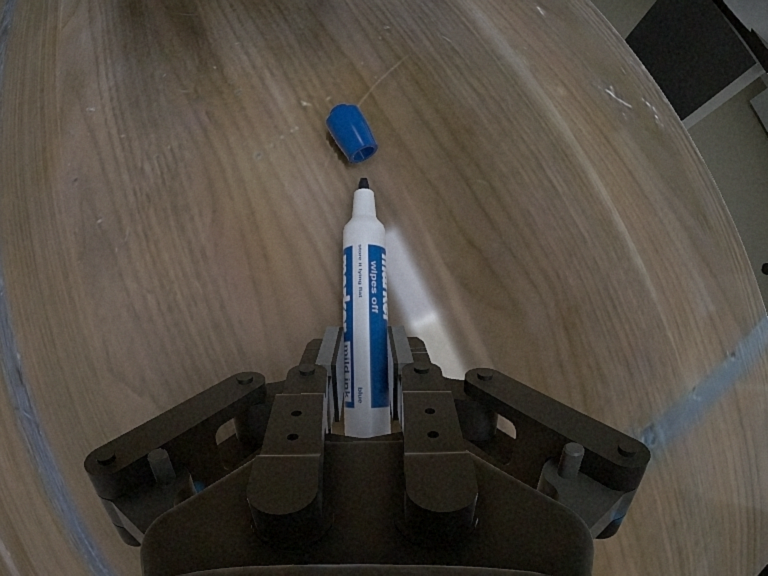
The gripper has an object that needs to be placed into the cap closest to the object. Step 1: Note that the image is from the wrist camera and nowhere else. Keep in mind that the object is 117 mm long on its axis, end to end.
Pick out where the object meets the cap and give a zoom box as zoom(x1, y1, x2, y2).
zoom(310, 130, 440, 260)
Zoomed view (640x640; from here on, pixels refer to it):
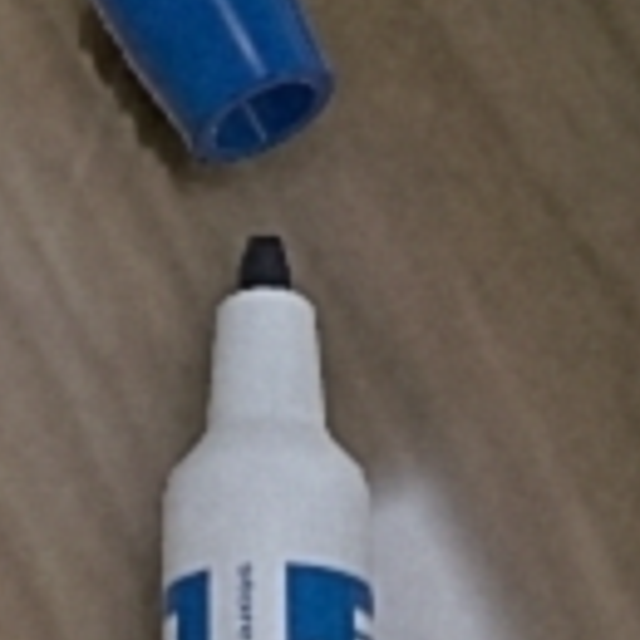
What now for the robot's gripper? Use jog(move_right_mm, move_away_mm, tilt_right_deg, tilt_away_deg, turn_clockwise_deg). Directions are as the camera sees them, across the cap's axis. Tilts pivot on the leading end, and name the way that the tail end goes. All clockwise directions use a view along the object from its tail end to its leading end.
jog(5.6, 1.5, 24, 11, 0)
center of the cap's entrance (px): (265,117)
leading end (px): (259,229)
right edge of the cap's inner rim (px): (314,90)
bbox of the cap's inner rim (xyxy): [215, 83, 315, 150]
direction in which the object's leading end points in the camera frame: [-0.02, -0.97, 0.22]
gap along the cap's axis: 10.6 mm
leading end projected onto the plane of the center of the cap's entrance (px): (209,140)
